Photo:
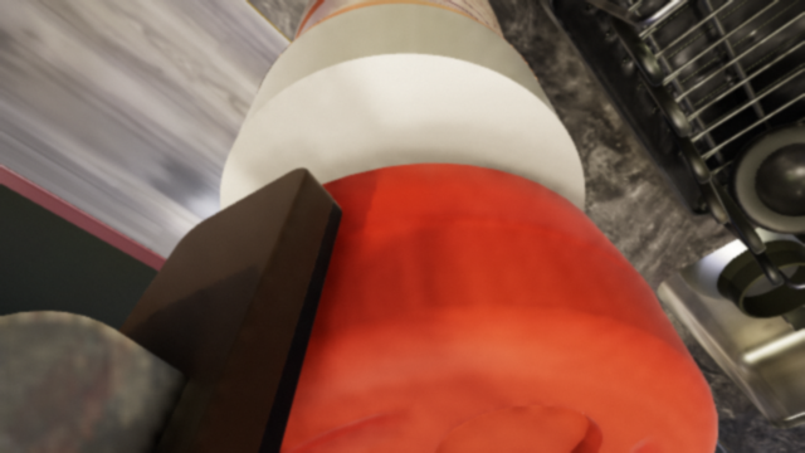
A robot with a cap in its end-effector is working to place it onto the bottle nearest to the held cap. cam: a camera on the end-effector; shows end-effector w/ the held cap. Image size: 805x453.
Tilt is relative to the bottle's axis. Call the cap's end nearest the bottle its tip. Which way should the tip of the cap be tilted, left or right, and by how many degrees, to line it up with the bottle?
Right, 4 degrees

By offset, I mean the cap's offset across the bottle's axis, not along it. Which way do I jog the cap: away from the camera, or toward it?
toward

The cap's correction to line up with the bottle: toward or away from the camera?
Toward

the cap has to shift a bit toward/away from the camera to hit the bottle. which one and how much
toward, 15.8 mm

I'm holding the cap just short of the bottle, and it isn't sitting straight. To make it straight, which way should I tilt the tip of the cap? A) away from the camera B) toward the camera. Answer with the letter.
B

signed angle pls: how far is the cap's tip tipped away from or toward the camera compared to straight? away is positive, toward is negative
+2°

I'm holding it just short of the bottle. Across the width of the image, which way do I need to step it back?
To the left.

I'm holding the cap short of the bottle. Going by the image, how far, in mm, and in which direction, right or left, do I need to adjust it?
1.7 mm, left

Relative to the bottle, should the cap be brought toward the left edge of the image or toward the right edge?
It should be brought toward the left edge.
